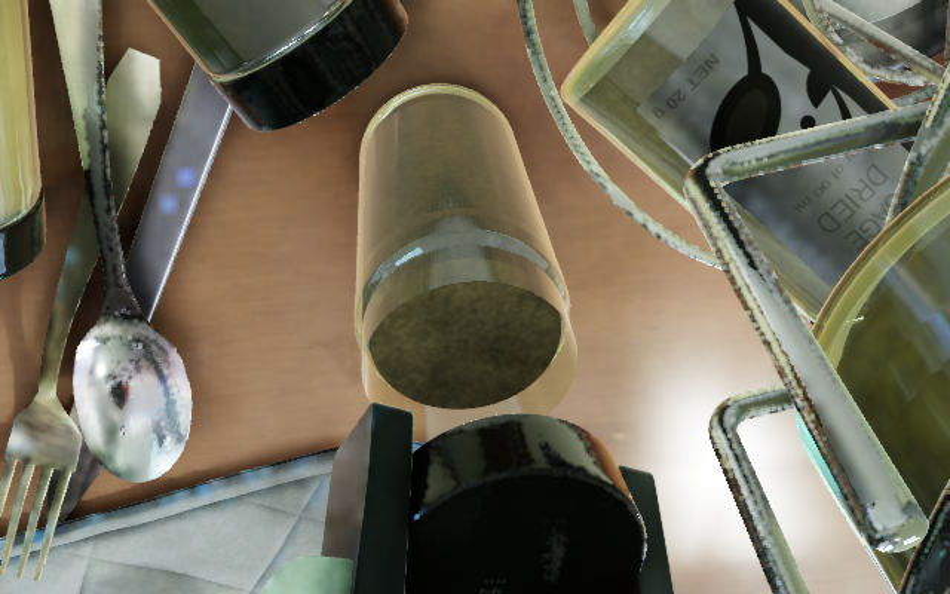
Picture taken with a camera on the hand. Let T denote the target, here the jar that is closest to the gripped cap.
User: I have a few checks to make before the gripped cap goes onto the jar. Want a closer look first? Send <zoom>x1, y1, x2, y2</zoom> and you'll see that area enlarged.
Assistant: <zoom>180, 34, 740, 594</zoom>
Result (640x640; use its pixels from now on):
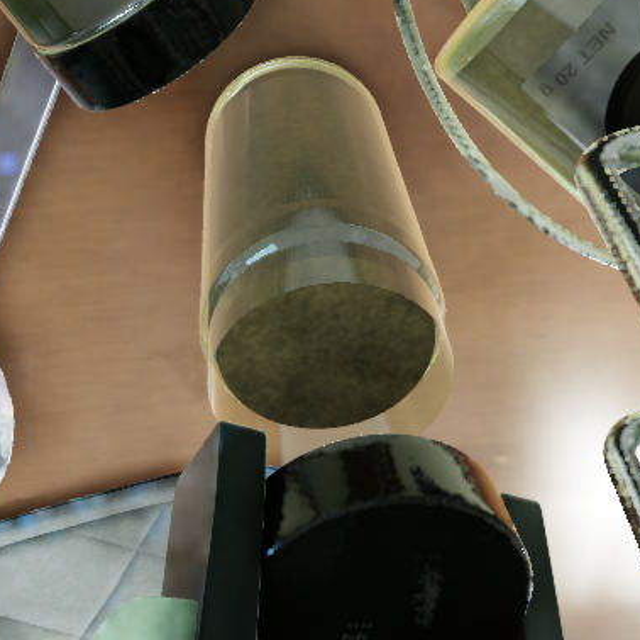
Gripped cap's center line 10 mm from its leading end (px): (380, 597)
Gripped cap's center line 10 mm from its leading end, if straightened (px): (374, 603)
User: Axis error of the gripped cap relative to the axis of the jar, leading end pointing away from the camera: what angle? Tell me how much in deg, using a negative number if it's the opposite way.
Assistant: 6
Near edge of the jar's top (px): (312, 257)
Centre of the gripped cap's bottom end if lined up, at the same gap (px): (346, 476)
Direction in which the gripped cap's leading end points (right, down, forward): [-0.18, -0.49, 0.85]
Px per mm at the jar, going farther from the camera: 4.6
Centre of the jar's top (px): (326, 348)
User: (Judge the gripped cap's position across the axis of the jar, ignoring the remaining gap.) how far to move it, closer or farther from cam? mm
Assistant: closer, 16.3 mm
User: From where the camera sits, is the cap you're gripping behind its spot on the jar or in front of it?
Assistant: Behind
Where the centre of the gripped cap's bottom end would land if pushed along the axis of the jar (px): (344, 417)
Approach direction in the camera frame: [-0.10, -0.58, 0.80]
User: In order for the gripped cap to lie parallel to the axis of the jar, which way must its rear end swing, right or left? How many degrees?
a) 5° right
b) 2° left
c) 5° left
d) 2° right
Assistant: c
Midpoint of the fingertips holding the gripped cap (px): (362, 482)
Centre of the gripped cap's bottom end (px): (365, 547)
